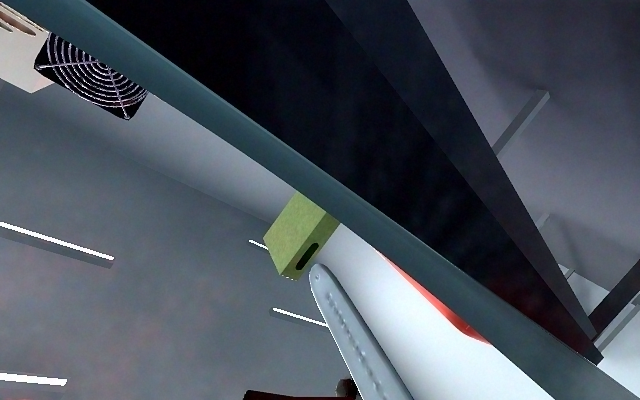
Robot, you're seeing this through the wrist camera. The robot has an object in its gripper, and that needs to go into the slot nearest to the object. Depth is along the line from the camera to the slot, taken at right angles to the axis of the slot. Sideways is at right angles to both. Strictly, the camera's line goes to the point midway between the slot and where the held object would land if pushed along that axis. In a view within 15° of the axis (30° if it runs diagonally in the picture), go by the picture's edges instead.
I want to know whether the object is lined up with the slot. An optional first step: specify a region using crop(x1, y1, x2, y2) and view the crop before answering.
crop(250, 200, 410, 360)
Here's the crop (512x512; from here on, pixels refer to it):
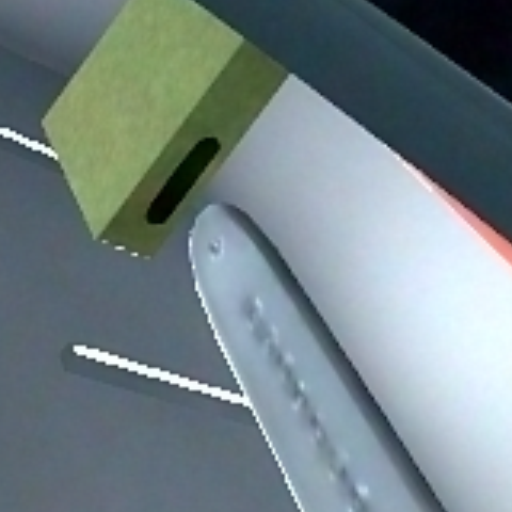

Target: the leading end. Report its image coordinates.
(202, 217)

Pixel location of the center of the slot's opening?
(181, 180)

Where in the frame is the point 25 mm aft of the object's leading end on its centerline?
(246, 295)

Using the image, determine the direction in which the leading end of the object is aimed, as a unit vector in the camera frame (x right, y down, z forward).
[-0.34, -0.37, 0.86]

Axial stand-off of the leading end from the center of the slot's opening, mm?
18 mm

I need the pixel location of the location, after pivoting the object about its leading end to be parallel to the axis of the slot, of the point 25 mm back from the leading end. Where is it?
(254, 297)

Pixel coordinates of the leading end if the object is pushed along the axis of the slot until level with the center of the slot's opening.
(172, 170)

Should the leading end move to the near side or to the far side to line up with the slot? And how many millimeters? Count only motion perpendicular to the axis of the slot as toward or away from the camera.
4 mm to the far side

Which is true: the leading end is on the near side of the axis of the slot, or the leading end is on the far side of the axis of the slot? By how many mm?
4 mm to the near side

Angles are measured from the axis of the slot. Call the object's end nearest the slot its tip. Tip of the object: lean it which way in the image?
Left

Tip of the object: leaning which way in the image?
Right

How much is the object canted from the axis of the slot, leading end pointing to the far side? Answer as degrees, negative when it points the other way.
+3

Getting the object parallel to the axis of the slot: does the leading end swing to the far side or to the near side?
near side

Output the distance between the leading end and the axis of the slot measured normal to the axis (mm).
4
